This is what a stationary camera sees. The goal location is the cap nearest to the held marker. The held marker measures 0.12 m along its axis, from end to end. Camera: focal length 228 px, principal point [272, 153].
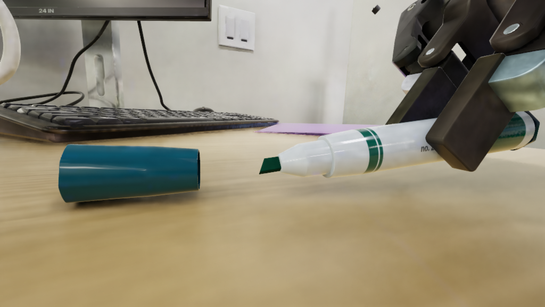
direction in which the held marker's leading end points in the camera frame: [-0.96, 0.13, -0.24]
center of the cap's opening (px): [198, 169]

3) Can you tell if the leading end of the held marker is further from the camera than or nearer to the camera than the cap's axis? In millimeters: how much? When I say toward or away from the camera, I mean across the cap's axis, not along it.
Unclear from this view: somewhere between 9 mm nearer and 11 mm further. I'd look again from closer, or from another side.
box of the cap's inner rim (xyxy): [197, 150, 200, 189]
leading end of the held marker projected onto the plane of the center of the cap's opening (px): [198, 171]

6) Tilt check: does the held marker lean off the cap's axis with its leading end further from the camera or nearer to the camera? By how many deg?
0.8 deg further

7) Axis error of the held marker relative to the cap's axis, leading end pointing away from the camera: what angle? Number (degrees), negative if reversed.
0.8

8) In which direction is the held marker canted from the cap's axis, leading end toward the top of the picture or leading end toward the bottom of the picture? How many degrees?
7.0 deg down

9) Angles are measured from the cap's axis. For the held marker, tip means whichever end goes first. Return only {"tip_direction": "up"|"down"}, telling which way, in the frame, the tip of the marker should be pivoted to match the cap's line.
{"tip_direction": "up"}
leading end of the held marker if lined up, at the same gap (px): [256, 168]
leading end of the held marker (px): [258, 169]
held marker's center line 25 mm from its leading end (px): [325, 159]

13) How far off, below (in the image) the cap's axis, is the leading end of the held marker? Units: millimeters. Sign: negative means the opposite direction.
0
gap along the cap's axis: 19 mm
